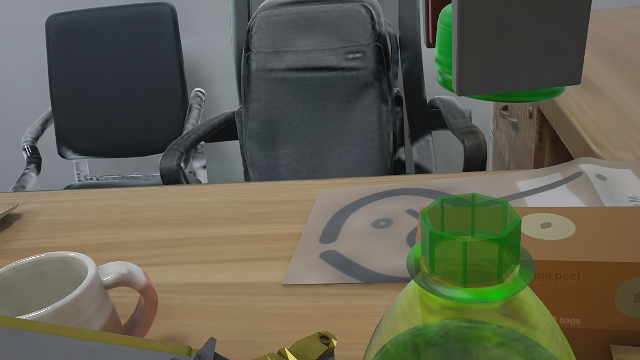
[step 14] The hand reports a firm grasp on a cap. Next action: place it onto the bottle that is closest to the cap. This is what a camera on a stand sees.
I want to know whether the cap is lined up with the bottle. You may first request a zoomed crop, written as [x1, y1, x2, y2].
[290, 20, 610, 340]
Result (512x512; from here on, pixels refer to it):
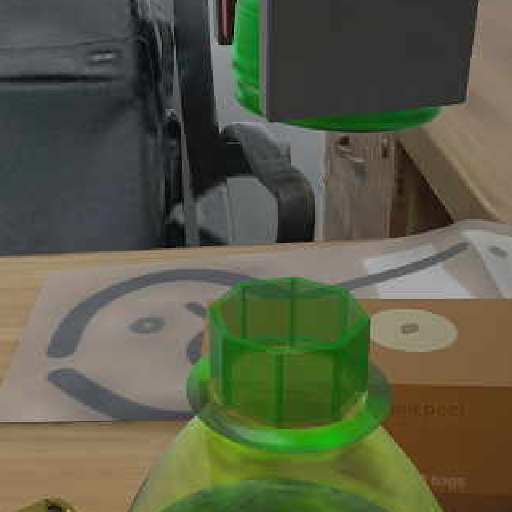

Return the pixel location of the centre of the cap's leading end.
x=334, y=102

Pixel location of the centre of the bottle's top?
x=286, y=312

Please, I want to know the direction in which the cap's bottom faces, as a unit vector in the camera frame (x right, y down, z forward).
[0.01, 0.90, 0.44]

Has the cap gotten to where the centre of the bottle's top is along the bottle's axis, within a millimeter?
No

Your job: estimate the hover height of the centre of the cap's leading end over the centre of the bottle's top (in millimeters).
32.5 mm

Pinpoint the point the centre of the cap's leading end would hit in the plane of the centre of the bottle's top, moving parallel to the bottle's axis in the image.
x=328, y=300

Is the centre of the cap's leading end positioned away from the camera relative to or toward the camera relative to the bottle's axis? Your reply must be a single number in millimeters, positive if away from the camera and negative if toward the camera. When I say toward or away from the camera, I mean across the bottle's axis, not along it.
4.2

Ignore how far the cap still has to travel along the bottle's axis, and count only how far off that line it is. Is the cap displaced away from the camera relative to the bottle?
Yes

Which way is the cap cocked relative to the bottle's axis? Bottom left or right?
Left

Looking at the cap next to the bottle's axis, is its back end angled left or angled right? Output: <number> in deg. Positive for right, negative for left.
6
